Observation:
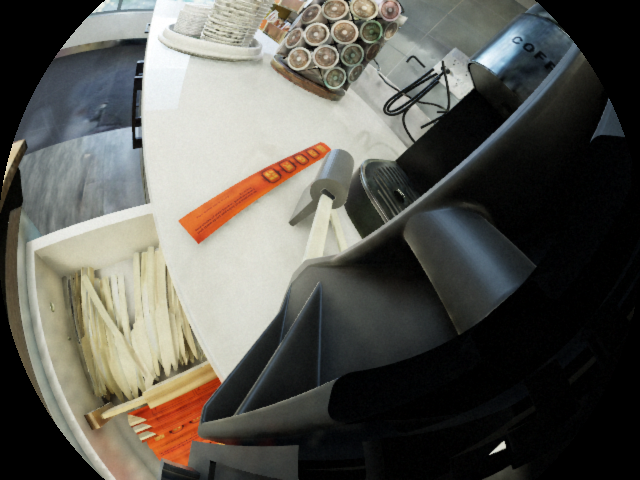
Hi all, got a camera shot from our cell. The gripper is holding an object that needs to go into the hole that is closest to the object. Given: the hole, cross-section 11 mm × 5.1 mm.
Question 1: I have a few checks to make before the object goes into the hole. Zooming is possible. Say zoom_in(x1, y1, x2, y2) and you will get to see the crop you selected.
zoom_in(290, 150, 390, 250)
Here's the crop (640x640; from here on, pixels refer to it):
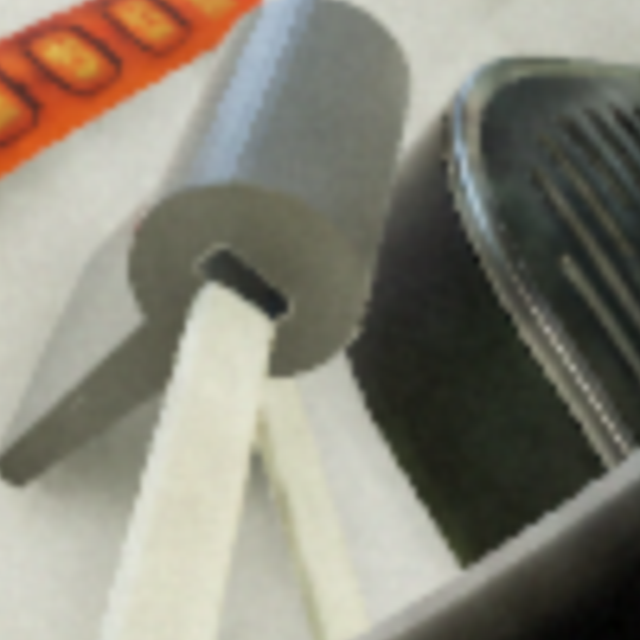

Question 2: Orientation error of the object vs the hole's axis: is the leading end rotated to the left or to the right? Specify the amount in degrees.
3° left

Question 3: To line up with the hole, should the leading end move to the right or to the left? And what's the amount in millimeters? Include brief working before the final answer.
Leading end at (236,305), hole at (244,286)
Gap along the axis ≈ 3.8 mm
Pushed straight in, it lands at (243,285)
Its miss has a component of 2.1 px to the left
Scale that way ≈ 8.94 px/mm
Offset = 2.1 / 8.94 = 0.2 mm
Answer: 0.2 mm right

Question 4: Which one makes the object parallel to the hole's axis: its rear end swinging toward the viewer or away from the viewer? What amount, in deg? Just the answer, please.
5° away
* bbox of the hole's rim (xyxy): [194, 243, 295, 328]
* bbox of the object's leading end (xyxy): [194, 272, 278, 336]
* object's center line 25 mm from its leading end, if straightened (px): (185,457)
